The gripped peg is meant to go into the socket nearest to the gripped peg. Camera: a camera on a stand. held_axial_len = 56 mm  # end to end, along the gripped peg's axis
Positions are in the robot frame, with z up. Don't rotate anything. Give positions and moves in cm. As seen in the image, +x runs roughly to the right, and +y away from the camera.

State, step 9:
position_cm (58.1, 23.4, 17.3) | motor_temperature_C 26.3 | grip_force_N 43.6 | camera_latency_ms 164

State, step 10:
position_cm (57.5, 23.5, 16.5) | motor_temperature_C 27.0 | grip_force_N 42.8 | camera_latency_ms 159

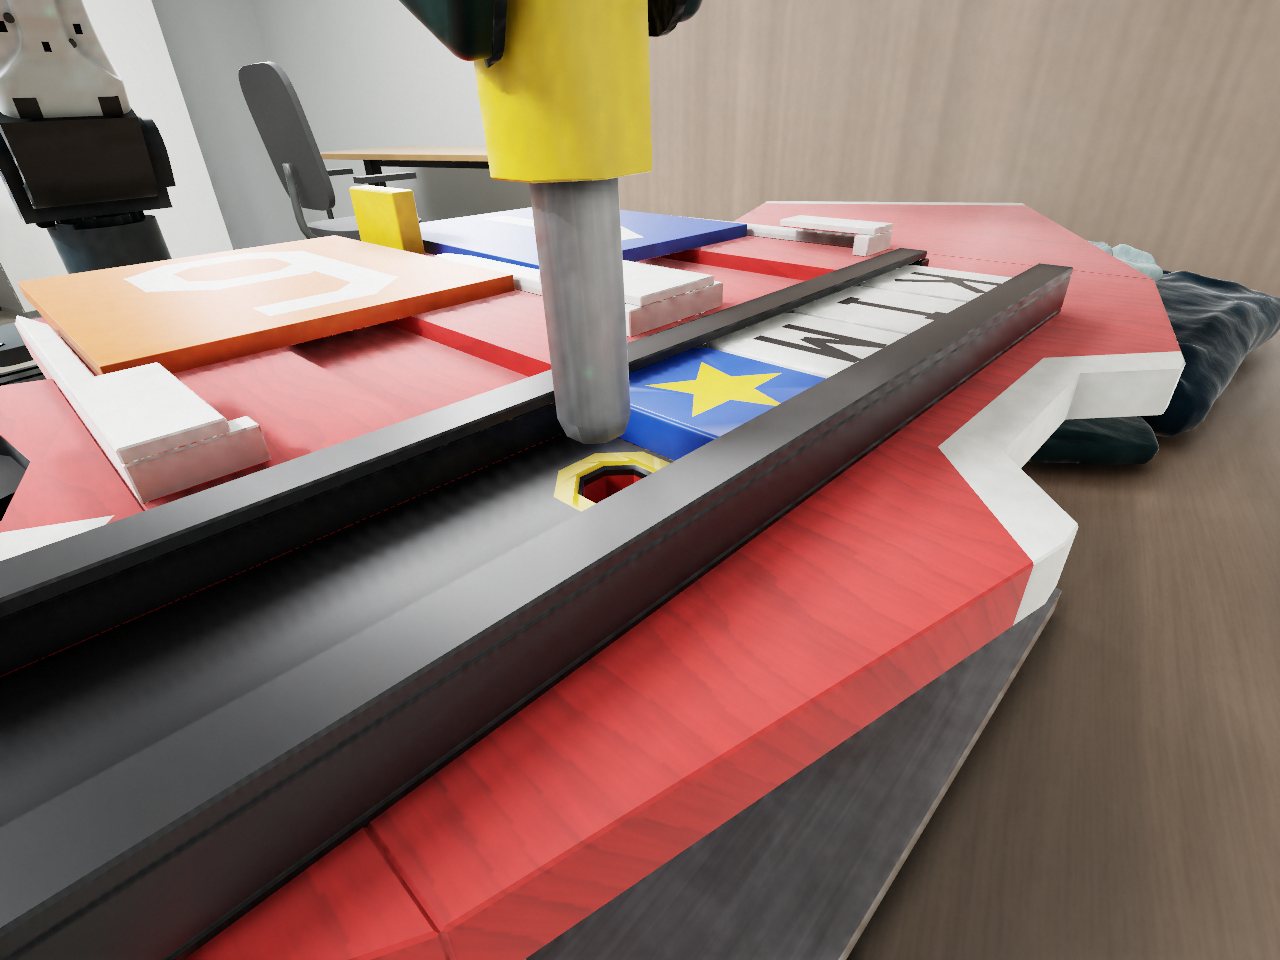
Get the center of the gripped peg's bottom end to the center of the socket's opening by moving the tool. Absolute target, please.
(57.7, 24.1, 15.4)

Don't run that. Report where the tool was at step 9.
(58.1, 23.4, 17.3)
